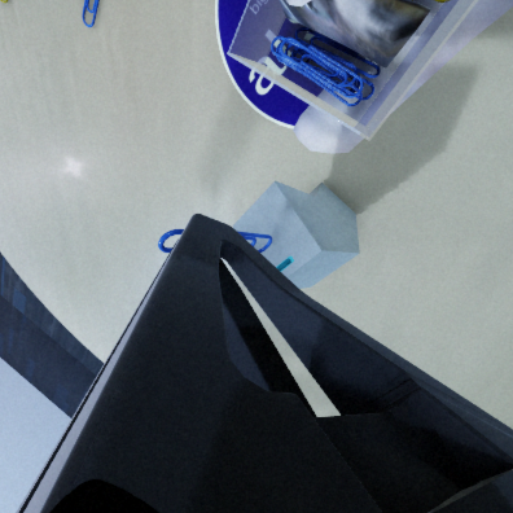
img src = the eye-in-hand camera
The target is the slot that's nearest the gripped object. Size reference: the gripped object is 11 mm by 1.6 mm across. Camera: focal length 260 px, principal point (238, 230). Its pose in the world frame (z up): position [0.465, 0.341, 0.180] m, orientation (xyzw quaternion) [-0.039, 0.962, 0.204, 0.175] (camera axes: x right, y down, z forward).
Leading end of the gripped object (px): (268, 245)
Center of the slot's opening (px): (280, 267)
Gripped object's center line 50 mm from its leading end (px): (162, 238)
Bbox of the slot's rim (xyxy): [270, 258, 291, 276]
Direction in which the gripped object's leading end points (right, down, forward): [0.68, 0.08, 0.73]
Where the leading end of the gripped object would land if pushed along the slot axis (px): (272, 245)
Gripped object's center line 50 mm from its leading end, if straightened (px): (162, 236)
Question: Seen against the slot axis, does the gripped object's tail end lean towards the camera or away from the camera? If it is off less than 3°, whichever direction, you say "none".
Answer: none
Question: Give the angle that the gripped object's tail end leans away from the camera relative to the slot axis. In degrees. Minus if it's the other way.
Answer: 0
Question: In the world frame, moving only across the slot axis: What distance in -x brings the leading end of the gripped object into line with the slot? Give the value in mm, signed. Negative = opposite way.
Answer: +5.2
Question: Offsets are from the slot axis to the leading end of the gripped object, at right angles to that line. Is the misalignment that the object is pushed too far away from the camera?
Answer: Yes
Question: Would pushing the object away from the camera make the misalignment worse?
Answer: Yes
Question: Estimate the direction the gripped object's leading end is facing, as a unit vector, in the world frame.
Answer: [-0.42, 0.37, -0.83]
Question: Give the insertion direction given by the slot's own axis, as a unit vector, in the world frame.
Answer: [-0.42, 0.37, -0.83]
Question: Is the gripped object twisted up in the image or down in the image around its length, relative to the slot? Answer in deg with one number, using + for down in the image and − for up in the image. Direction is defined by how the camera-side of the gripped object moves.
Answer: -7
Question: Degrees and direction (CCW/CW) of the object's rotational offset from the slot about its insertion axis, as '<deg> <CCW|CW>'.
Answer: 7 CCW
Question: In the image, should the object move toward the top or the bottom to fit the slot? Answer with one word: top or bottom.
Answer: bottom
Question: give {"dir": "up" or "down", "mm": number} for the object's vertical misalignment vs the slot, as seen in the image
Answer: {"dir": "up", "mm": 9.1}
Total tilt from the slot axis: 1°
